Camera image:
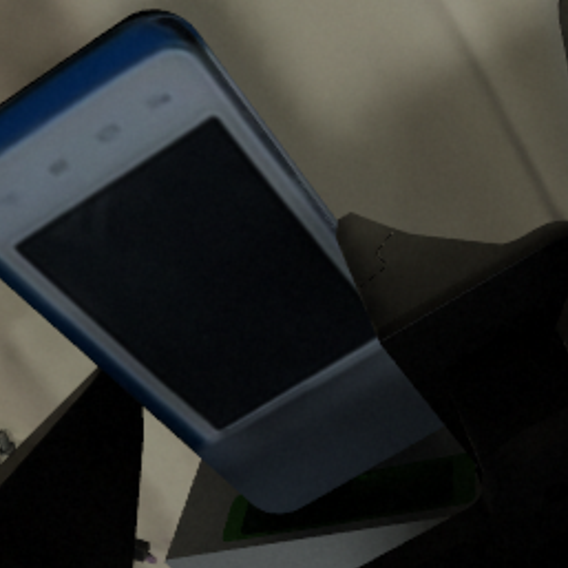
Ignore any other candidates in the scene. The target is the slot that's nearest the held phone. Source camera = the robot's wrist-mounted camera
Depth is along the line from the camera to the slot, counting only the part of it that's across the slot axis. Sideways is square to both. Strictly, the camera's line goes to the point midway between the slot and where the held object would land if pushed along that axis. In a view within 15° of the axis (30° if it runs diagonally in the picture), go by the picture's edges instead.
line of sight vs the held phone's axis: 46°
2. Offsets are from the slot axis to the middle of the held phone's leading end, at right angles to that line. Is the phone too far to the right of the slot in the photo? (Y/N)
Y
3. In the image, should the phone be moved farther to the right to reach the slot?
No
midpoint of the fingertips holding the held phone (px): [239, 296]
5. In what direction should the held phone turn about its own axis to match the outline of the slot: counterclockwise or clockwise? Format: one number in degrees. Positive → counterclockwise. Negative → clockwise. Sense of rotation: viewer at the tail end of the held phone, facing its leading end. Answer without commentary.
-18
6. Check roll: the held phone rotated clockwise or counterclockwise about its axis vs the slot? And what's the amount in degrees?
18° counterclockwise
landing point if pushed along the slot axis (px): [375, 465]
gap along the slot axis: 5 mm
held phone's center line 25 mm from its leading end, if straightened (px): [324, 396]
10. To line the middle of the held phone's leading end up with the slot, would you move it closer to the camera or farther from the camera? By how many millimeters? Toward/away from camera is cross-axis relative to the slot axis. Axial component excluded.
1 mm closer
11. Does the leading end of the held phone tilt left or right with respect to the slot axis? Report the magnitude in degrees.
5° right
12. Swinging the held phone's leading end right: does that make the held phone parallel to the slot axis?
no
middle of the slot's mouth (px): [342, 498]
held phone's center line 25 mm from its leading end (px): [318, 401]
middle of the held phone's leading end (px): [367, 455]
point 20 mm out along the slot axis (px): [306, 454]
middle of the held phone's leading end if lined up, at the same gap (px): [334, 488]
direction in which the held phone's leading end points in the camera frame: [0.51, 0.73, 0.45]
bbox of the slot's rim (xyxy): [239, 459, 452, 536]
